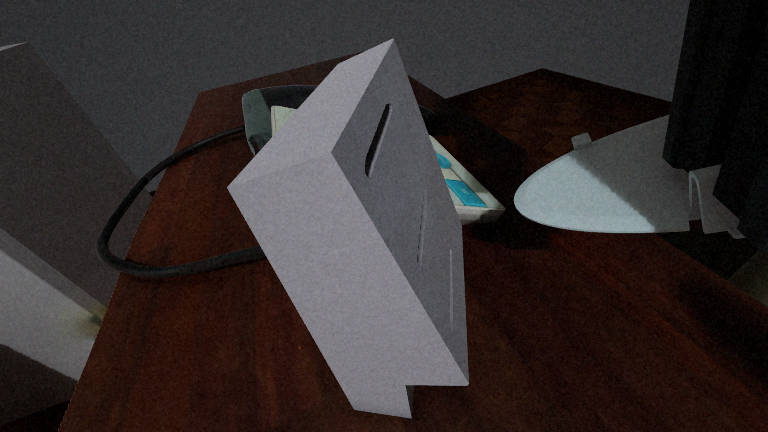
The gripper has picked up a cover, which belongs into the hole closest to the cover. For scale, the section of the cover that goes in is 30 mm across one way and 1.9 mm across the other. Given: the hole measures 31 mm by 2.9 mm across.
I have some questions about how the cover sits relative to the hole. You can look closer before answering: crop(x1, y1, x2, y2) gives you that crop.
crop(370, 42, 760, 432)
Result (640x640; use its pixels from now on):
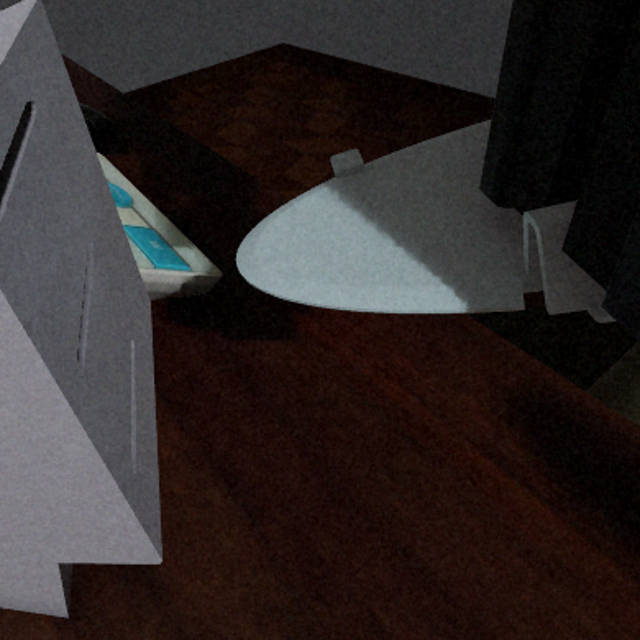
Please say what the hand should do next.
Tilt the cover's rear end 10° farther from the camera, pivoting on its leading end. Turn it 6° counterclockwise, as seen from its rear end. Move the cover 1 mm down in the image and 4 mm closer to the camera. Then slide it straight in.
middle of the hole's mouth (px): (86, 298)
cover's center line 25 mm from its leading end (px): (447, 211)
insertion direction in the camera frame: [-0.90, 0.20, 0.38]
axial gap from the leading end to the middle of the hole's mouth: 23 mm
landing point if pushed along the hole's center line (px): (92, 290)
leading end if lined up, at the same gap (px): (238, 267)
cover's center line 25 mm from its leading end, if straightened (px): (438, 219)
